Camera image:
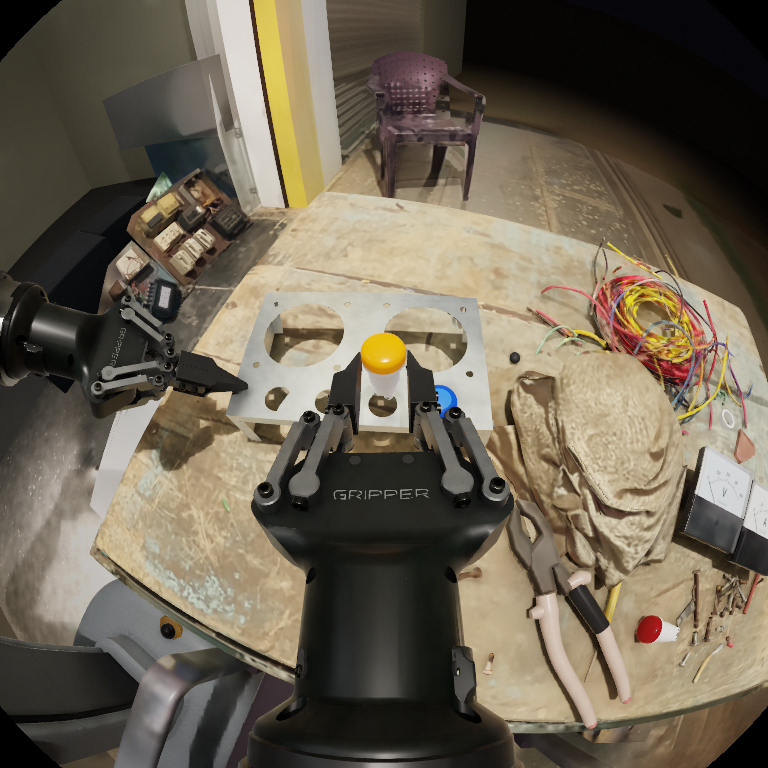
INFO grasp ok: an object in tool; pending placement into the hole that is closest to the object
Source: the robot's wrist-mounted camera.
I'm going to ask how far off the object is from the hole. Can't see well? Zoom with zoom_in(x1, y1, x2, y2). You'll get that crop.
zoom_in(340, 330, 440, 430)
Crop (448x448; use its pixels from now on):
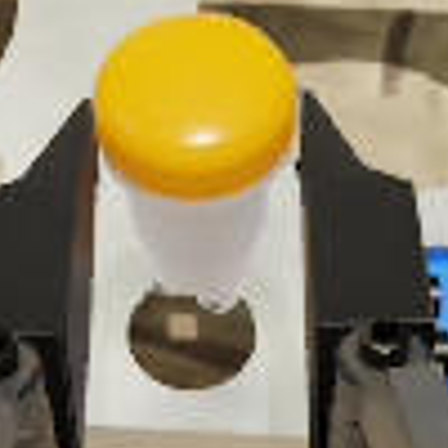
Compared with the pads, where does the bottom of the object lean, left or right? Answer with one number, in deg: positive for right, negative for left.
-0.5
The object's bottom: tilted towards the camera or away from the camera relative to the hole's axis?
Towards
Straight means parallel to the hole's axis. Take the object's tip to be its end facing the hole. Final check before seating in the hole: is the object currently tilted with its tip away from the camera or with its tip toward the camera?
It is tilted with its tip 2.1° toward the camera.
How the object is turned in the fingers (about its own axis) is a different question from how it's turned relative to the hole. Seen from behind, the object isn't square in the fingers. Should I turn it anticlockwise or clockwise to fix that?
anticlockwise
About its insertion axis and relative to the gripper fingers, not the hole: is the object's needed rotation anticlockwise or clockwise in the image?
anticlockwise
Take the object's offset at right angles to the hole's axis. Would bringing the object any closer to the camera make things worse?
No
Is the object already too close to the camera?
No
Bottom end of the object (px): [201, 276]
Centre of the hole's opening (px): [191, 332]
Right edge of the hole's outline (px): [257, 330]
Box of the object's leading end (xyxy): [146, 235, 254, 319]
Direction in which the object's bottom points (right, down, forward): [0.02, 0.55, 0.84]
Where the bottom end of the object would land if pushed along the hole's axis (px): [202, 321]
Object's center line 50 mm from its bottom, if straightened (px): [197, 86]
